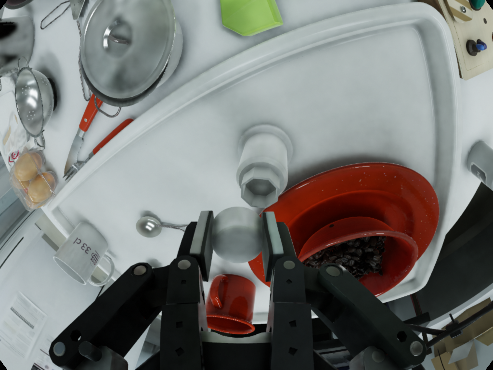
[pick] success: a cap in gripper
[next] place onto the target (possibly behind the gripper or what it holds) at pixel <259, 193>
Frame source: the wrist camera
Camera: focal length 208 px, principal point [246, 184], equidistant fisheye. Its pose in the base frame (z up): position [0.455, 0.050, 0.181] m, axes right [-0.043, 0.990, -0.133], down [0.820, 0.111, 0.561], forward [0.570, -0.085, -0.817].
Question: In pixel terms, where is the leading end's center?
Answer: [237, 229]

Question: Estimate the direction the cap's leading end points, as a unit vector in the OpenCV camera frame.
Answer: [-0.03, -0.36, 0.93]

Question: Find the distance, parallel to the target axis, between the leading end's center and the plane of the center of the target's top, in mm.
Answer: 21.9 mm

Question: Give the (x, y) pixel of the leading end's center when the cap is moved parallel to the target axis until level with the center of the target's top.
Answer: [243, 206]

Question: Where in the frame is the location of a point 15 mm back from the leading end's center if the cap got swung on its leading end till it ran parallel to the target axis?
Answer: [233, 248]

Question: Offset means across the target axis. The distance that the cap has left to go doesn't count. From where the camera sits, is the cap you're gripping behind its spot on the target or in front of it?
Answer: Behind

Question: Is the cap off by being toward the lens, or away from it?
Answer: Away from the lens, 14.0 mm.

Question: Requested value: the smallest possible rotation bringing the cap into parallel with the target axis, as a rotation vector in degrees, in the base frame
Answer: [9, 14, 0]

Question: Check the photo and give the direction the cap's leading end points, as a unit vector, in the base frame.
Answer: [0.23, -0.15, -0.96]

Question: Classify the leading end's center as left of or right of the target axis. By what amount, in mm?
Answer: Left, 9.3 mm

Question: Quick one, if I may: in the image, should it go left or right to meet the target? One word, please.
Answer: right

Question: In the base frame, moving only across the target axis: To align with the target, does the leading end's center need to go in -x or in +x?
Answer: -x

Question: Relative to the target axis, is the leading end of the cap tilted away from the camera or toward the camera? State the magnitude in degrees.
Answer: Away, 14 degrees
